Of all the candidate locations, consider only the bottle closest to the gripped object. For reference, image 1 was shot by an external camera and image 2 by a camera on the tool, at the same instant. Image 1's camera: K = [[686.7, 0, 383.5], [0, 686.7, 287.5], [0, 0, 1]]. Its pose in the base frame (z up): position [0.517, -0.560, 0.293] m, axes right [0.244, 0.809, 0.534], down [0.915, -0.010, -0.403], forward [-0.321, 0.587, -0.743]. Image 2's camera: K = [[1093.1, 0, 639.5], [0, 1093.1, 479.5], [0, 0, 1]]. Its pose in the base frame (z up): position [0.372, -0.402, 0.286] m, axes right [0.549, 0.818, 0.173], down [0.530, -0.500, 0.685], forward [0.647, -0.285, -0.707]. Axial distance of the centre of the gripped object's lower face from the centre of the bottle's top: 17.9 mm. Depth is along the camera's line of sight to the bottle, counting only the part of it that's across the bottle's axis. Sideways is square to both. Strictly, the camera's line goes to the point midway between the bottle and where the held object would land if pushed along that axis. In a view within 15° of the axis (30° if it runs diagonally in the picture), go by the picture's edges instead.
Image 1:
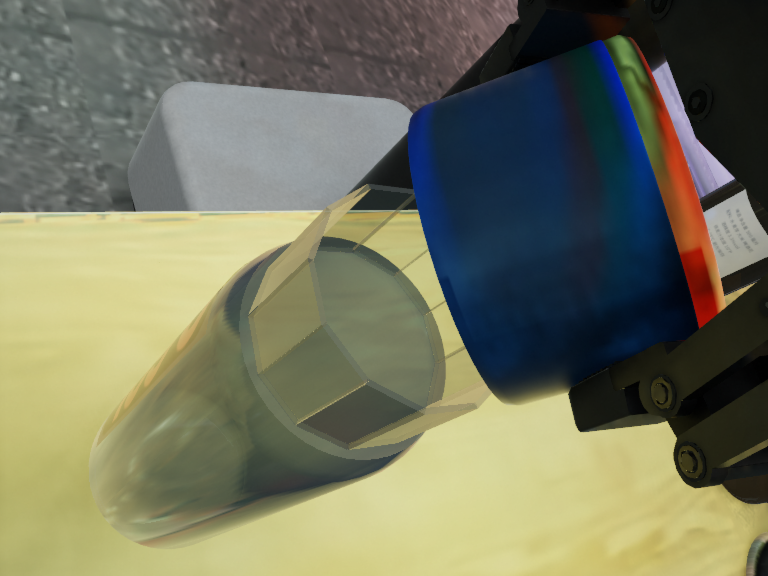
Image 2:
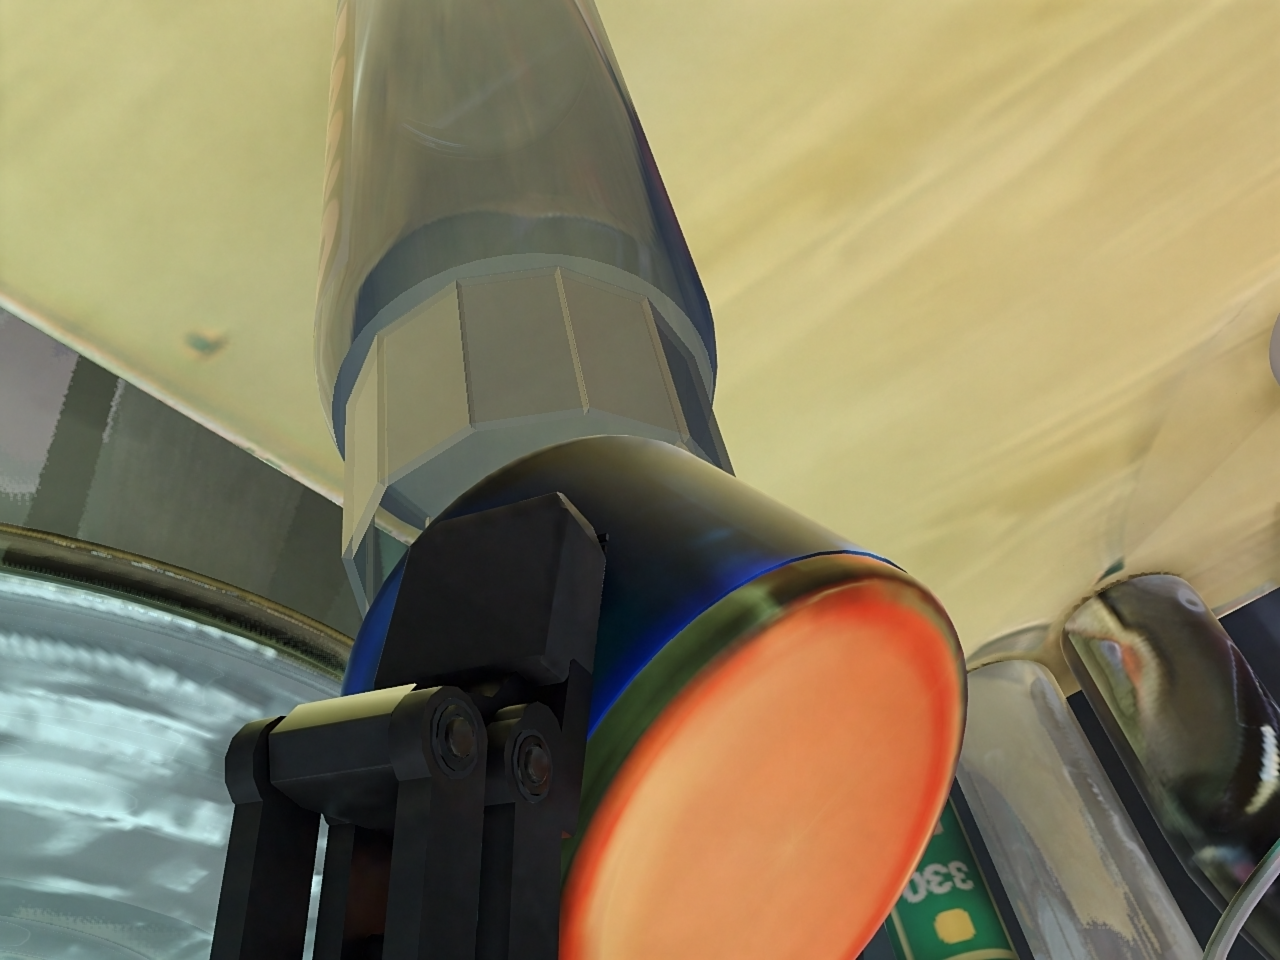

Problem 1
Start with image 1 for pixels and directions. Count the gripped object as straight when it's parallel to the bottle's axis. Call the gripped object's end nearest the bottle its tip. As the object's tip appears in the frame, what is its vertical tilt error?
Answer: Tip tilted up

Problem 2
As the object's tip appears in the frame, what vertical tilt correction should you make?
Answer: Tip tilted down

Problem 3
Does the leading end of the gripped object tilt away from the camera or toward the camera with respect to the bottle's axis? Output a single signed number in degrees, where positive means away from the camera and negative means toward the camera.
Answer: -29
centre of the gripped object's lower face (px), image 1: (469, 256)
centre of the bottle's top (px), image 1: (421, 292)
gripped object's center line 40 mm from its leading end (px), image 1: (671, 191)
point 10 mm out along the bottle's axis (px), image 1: (448, 273)
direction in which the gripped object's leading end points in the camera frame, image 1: [-0.90, 0.29, 0.32]
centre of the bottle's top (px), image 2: (551, 561)
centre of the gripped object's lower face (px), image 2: (564, 664)
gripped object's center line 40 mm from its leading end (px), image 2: (785, 839)
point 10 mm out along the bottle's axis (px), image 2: (559, 616)
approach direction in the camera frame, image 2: [-0.17, -0.69, 0.71]
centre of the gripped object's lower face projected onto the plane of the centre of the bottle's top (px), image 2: (548, 562)
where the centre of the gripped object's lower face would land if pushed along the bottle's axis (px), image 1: (420, 291)
